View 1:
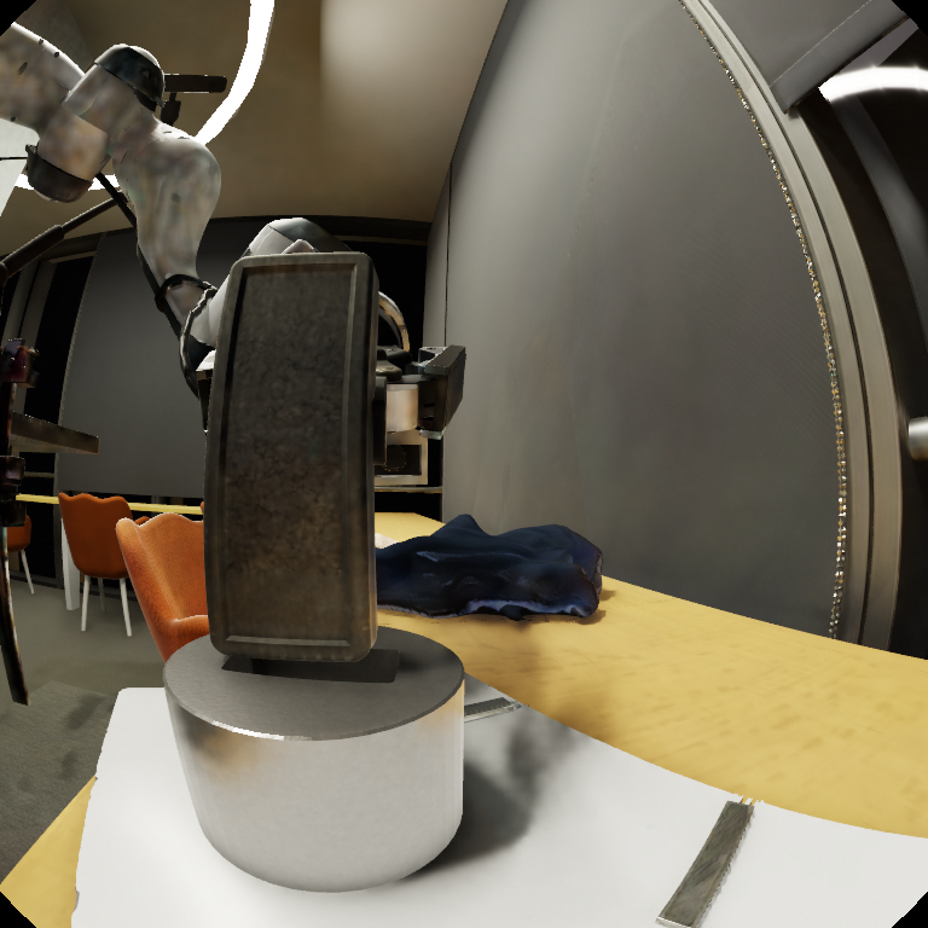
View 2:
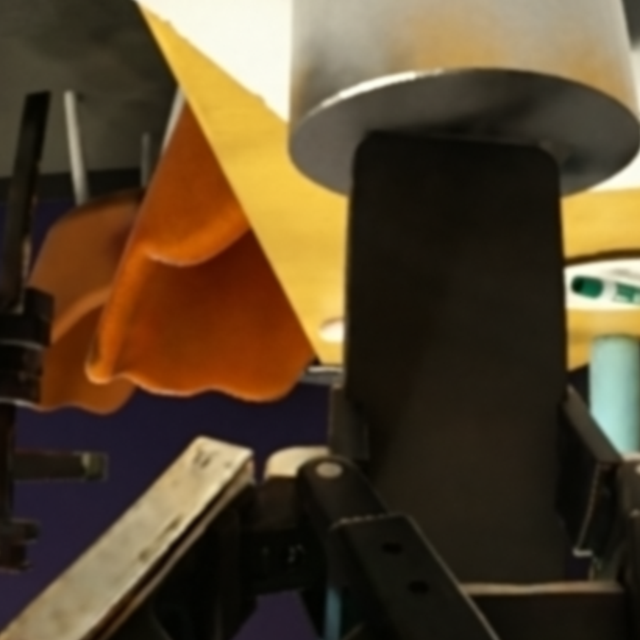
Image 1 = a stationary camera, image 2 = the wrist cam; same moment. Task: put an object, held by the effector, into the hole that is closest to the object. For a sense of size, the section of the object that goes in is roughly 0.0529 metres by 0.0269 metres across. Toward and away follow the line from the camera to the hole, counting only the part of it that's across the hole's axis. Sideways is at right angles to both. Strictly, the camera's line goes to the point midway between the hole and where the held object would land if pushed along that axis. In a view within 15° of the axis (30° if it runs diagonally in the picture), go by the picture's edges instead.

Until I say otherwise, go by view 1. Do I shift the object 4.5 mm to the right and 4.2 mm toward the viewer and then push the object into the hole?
No. Tilt the object's back end 2 degrees toward the viewer, pivoting on its leading end. Then make that move, and slide it straight in.
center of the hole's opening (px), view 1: [312, 661]
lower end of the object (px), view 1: [297, 651]
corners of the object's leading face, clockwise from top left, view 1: [217, 658], [244, 636], [371, 641], [366, 666]
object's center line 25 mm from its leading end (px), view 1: [292, 575]
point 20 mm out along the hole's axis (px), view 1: [309, 601]
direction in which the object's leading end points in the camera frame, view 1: [0.02, 0.99, -0.11]
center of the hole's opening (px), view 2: [466, 157]
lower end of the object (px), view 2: [449, 158]
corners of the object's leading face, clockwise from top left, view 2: [363, 131], [549, 145], [521, 184], [357, 173]
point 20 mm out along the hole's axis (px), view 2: [469, 228]
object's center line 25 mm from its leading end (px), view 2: [450, 249]
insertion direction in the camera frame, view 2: [0.01, -0.99, 0.14]
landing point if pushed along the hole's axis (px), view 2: [448, 151]
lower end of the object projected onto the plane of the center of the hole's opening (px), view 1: [298, 656]
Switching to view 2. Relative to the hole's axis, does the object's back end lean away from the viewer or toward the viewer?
toward
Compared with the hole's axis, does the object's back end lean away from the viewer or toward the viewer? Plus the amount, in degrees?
2 degrees toward
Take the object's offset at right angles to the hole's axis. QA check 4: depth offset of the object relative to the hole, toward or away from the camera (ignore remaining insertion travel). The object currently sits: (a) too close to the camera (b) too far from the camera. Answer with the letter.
a
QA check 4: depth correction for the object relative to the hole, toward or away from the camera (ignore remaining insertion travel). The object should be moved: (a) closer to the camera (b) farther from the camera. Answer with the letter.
b
